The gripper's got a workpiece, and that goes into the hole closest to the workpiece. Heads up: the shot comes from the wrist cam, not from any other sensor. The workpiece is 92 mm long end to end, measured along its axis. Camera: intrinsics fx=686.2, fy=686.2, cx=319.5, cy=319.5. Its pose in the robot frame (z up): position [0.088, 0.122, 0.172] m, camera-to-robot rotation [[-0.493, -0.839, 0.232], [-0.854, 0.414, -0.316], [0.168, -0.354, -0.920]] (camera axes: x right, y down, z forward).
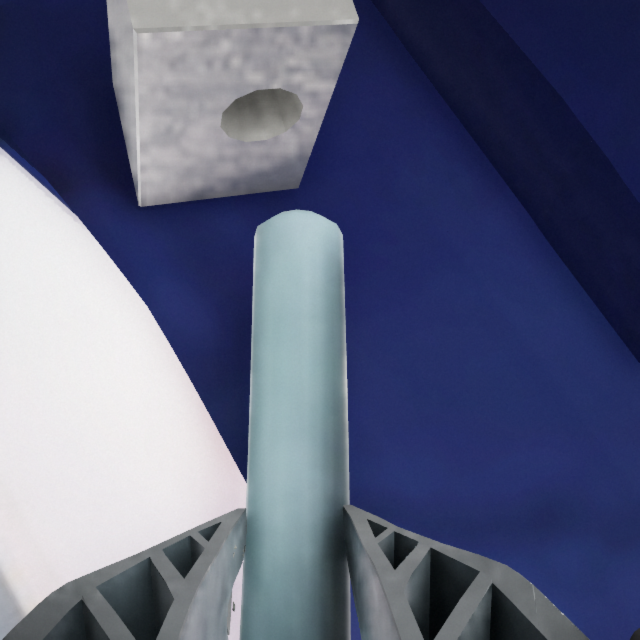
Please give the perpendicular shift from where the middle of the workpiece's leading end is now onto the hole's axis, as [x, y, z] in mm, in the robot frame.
[0.1, 0.2, -3.6]

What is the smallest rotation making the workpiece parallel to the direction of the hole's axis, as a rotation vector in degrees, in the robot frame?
[0, -1, 16]

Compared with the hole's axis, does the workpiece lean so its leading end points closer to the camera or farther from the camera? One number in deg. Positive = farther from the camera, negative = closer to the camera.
5

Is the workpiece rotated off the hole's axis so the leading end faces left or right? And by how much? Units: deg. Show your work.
Leading end at (299, 224)
50 mm back along its center line: (296, 472)
If it were straight, that would be at (368, 464)
The difference has a component of 70.6 px left
At about 5.59 px/mm, that's 70.6 / 5.59 = 12.6 mm
Its back end leans asin(12.6 / 50) = 15° that way, so its leading end points right
Final answer: Right, 15°

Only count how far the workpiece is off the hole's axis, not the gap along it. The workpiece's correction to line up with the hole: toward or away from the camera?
Away

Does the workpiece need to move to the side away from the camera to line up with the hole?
Yes

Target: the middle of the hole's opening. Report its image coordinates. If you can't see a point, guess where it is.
(262, 116)

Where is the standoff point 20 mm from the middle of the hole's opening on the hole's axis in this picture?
(284, 194)

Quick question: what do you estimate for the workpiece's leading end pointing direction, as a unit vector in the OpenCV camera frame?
[0.00, -0.93, 0.38]

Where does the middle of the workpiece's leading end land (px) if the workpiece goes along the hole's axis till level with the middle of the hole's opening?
(264, 105)
